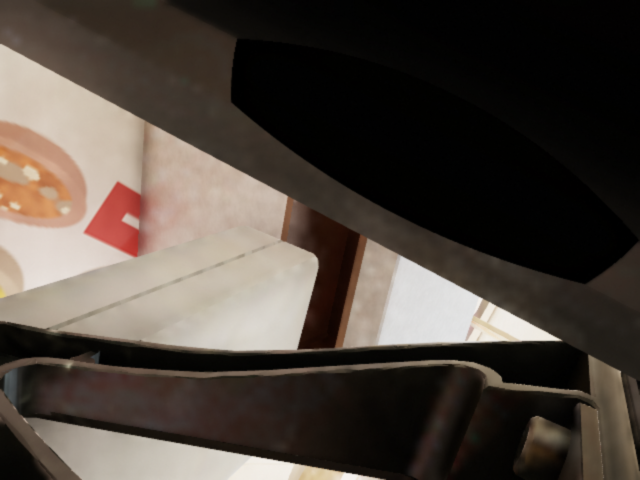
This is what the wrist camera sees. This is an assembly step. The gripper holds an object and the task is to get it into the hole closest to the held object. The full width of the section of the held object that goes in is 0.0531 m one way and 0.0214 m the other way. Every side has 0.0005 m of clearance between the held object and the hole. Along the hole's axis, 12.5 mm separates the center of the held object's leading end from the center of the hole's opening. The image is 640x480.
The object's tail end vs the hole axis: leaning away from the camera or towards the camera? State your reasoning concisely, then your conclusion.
If it were straight, the object would be seen about 53° from end-on
It's seen about 38° from end-on
Its tail end leans 53 - 38 = 15° towards the camera, so its leading end points away from the camera
Answer: towards
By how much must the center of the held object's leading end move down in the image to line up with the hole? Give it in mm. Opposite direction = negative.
-3.1
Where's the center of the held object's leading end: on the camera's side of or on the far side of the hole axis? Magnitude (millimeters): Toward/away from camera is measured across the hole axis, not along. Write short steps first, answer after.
Leading end at [263, 331], hole at [308, 300]
Gap along the axis ≈ 12.5 mm
Pushed straight in, it lands at [299, 317]
Its miss has a component of 15.1 px away from the camera
Scale that way ≈ 2.53 px/mm
Offset = 15.1 / 2.53 = 6.0 mm
Answer: far side, 6.0 mm
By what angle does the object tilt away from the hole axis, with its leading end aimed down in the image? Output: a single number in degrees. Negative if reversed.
-6
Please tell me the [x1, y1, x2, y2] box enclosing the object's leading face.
[212, 226, 323, 431]
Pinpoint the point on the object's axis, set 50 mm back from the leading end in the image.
[117, 424]
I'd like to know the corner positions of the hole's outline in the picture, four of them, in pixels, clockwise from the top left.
[295, 188], [362, 222], [321, 407], [265, 363]
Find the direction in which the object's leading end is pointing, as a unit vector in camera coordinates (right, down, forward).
[0.44, -0.20, 0.88]
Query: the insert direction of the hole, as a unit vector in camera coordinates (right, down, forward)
[0.68, -0.19, 0.71]
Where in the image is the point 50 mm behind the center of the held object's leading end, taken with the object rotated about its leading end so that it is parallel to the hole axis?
[68, 408]
